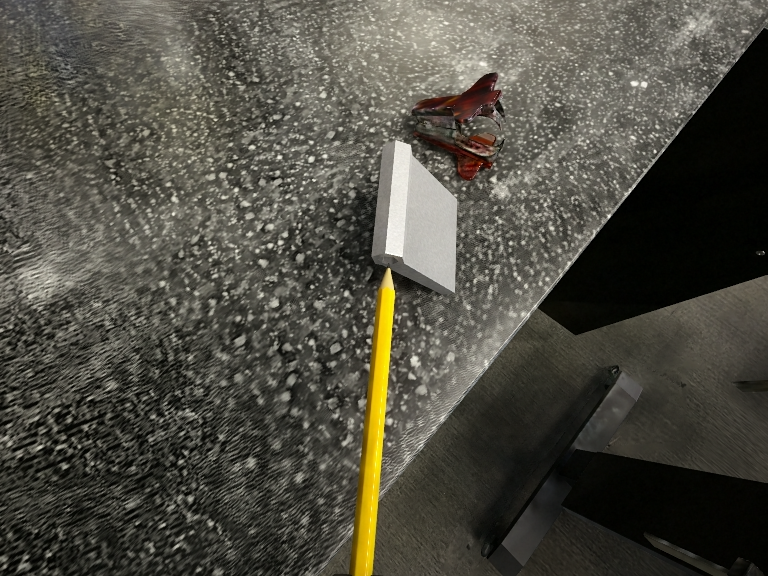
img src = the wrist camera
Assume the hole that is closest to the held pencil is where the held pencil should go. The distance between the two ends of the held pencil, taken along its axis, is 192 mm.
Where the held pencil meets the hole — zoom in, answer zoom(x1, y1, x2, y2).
zoom(330, 230, 440, 340)
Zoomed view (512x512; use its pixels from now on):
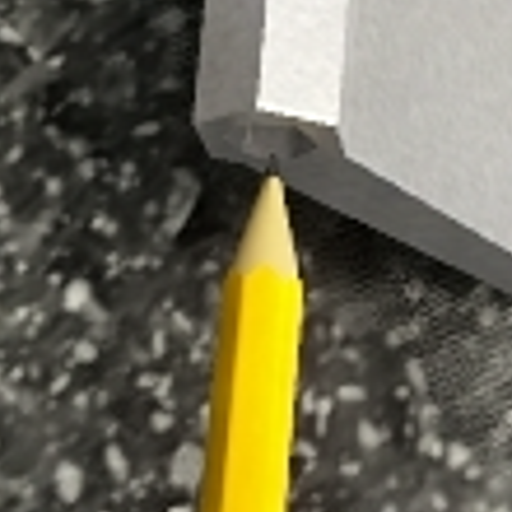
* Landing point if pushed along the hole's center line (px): (275, 148)
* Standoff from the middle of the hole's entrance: 0.5 mm
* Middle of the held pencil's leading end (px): (274, 153)
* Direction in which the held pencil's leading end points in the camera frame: [0.09, -0.92, 0.39]
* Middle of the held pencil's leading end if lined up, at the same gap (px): (270, 146)
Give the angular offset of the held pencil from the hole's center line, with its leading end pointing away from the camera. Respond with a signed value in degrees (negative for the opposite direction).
5
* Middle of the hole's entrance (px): (271, 141)
